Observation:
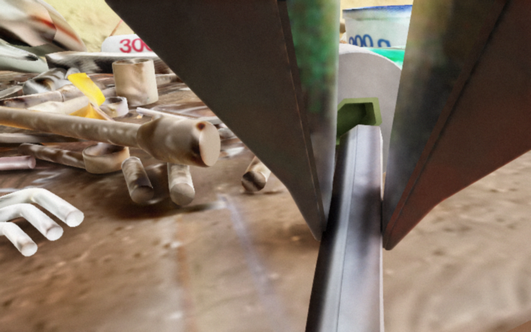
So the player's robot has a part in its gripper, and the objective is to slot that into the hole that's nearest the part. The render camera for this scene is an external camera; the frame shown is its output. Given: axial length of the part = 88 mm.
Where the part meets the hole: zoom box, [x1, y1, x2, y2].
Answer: [260, 110, 470, 320]
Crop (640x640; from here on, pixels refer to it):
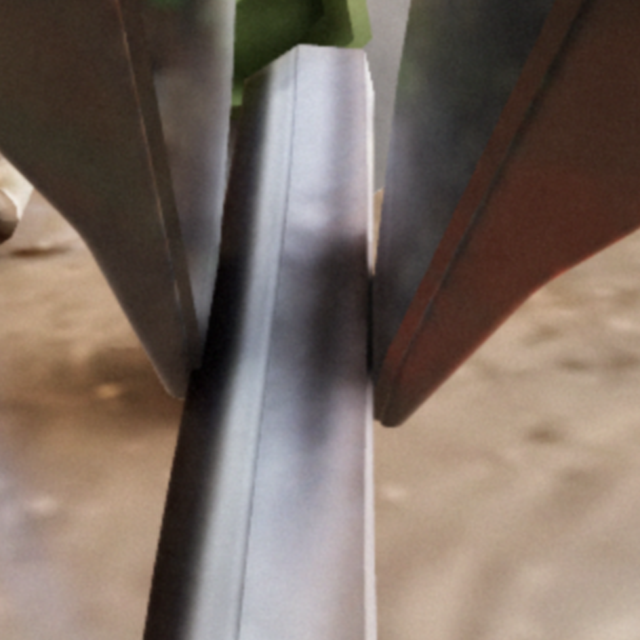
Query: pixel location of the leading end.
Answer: (308, 80)
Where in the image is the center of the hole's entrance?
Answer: (273, 42)
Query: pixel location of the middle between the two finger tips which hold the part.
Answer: (281, 343)
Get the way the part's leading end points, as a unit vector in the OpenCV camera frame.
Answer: [0.24, -0.56, 0.79]
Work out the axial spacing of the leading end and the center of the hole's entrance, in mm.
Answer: 2.5
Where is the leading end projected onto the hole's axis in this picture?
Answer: (280, 49)
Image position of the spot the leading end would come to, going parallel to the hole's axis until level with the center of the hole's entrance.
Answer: (301, 73)
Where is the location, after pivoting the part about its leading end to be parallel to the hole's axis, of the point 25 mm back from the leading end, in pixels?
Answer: (393, 171)
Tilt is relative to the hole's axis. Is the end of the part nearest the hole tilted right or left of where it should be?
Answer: right
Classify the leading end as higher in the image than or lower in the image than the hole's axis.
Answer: lower
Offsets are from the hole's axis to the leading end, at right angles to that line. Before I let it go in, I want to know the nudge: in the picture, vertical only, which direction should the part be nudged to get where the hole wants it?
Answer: Up
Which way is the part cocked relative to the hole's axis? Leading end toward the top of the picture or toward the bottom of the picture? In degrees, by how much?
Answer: 11° up
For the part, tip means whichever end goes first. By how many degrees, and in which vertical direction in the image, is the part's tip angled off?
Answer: 11° up
